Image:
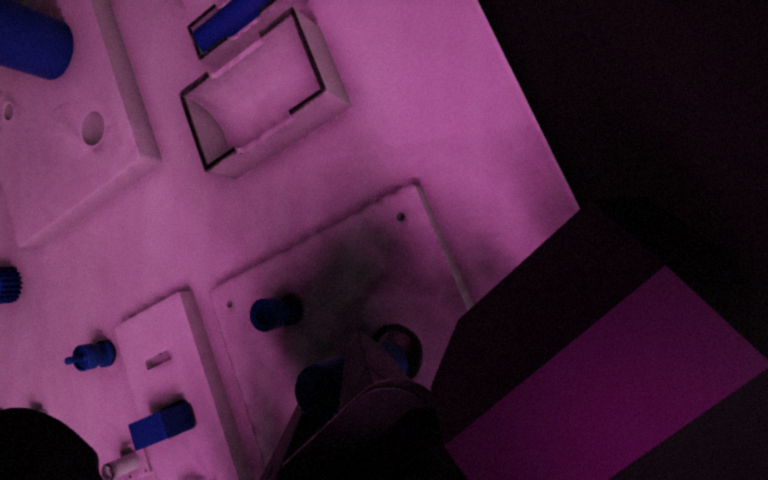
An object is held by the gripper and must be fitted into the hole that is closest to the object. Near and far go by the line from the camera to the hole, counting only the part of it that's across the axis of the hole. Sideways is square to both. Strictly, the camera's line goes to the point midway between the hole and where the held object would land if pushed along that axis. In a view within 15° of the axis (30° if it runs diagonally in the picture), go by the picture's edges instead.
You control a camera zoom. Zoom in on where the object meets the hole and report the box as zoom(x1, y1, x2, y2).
zoom(280, 290, 440, 450)
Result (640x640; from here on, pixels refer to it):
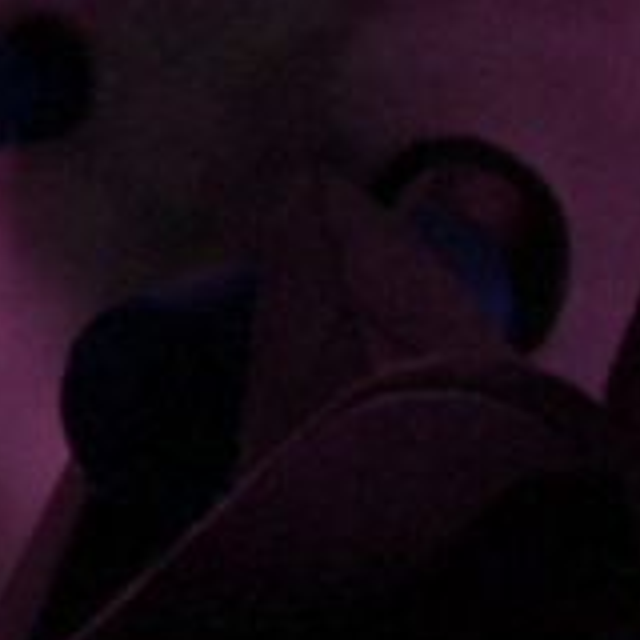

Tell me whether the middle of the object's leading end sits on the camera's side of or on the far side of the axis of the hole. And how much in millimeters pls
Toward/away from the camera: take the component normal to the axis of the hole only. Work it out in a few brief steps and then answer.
Leading end at [435, 288], hole at [462, 254]
Gap along the axis ≈ 1.9 mm
Pushed straight in, it lands at [443, 284]
Its miss has a component of 29.7 px away from the camera
Scale that way ≈ 9.53 px/mm
Offset = 29.7 / 9.53 = 3.1 mm
=> far side, 3.1 mm

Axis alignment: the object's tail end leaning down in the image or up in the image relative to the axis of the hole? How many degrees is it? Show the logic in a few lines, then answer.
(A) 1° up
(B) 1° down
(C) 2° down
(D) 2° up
Leading end at [435, 288]
30 mm back along its center line: [280, 355]
If it were straight, that would be at [284, 365]
The difference has a component of 11.1 px up in the image
At about 12.75 px/mm, that's 11.1 / 12.75 = 0.9 mm
Its tail end leans asin(0.9 / 30) = 2° that way, so its leading end points down in the image
=> D

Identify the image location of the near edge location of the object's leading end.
[505, 253]

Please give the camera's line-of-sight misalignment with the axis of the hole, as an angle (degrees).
26°

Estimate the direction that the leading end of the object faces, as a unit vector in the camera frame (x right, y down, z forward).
[0.43, 0.04, 0.90]
